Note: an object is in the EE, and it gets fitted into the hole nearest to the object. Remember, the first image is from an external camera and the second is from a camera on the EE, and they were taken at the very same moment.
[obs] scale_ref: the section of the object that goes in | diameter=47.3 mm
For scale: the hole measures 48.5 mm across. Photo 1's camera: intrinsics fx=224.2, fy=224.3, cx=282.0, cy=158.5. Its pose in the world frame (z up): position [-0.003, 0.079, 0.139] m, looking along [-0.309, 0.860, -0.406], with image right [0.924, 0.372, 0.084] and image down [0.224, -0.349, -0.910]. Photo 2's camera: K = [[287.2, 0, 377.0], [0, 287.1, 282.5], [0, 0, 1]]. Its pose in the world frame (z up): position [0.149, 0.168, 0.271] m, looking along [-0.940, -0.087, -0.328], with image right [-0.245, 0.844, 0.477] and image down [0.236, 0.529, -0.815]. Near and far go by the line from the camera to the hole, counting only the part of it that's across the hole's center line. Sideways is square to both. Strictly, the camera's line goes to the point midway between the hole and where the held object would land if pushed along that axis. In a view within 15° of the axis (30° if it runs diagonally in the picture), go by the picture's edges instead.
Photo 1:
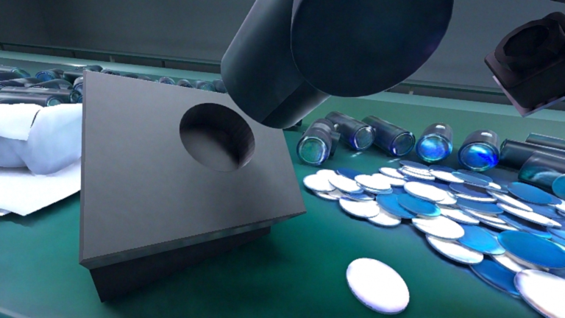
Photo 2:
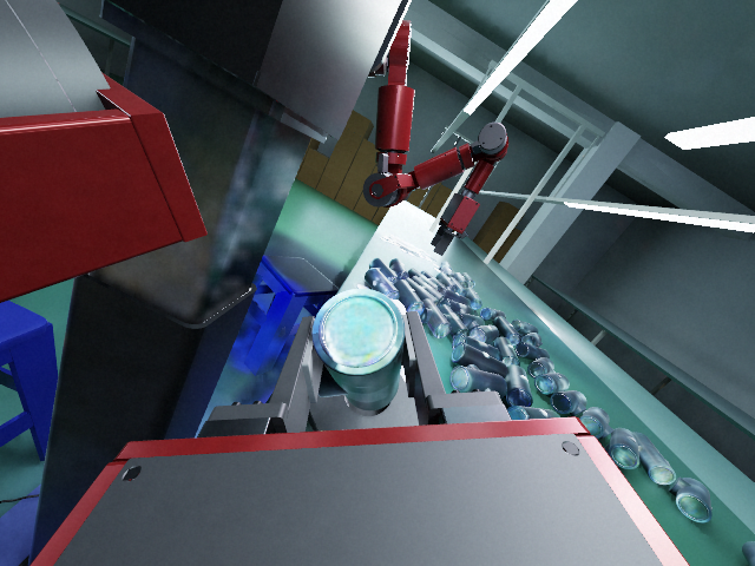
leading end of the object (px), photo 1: (263, 89)
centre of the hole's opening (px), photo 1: (220, 135)
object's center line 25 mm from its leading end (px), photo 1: (295, 53)
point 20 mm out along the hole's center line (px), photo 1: (233, 118)
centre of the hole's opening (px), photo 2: (368, 389)
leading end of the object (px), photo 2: (370, 380)
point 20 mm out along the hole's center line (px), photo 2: (367, 383)
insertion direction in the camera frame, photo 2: [0.06, 0.58, 0.82]
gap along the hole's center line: 45 mm
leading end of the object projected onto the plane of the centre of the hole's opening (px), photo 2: (374, 394)
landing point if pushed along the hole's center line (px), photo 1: (229, 132)
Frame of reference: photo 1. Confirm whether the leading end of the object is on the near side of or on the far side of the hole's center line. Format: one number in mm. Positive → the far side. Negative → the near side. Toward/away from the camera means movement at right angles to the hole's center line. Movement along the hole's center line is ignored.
6
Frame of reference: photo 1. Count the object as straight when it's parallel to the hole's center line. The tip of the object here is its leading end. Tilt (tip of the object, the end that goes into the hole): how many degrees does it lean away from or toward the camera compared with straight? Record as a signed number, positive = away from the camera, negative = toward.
-2°
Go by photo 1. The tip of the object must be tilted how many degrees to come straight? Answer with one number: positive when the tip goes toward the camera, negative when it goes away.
-2°
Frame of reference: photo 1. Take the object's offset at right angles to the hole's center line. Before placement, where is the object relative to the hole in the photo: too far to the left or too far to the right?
It's too far to the right.
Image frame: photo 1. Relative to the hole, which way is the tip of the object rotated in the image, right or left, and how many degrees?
Left, 3 degrees
